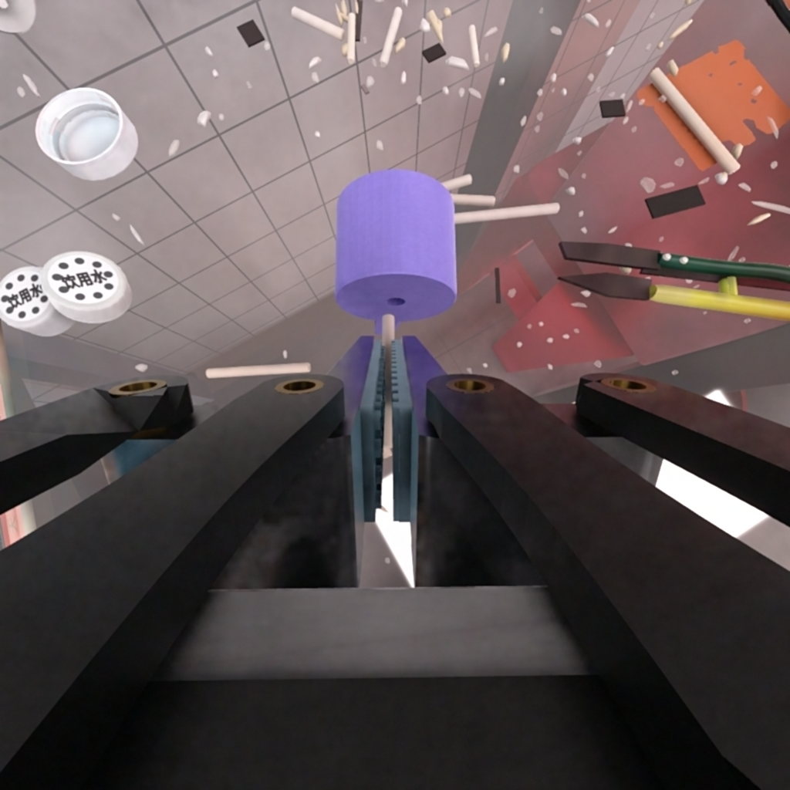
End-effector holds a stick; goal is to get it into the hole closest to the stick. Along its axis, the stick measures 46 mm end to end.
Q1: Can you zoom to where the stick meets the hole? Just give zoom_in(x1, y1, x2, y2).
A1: zoom_in(340, 280, 470, 410)
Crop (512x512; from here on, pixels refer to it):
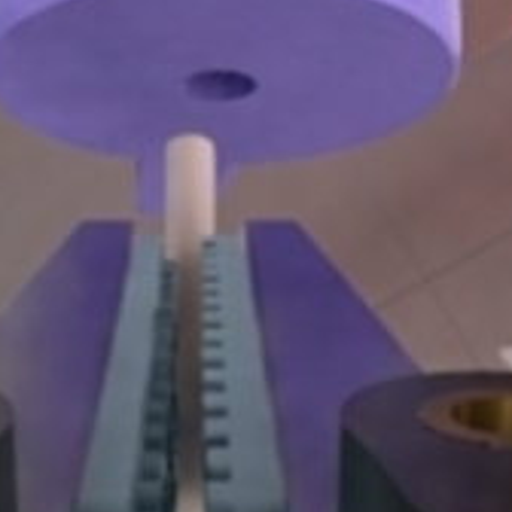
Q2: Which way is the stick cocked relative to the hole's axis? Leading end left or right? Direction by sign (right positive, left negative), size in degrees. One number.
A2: 0
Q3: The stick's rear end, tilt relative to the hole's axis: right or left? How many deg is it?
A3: 0°
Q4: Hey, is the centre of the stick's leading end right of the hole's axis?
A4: No
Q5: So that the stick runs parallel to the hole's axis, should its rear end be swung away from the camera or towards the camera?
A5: Away
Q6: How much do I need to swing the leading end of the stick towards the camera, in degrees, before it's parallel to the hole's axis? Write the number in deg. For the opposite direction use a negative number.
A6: 5
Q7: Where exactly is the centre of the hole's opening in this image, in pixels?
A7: (219, 86)
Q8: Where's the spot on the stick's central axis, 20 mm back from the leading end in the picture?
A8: (190, 357)
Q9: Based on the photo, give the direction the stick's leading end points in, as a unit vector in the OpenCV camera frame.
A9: [-0.01, -0.98, 0.22]
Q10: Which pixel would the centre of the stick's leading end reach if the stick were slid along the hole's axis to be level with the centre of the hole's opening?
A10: (190, 86)
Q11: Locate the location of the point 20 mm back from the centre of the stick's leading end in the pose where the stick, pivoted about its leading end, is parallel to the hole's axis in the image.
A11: (190, 361)
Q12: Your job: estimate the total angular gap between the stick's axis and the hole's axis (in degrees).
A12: 5
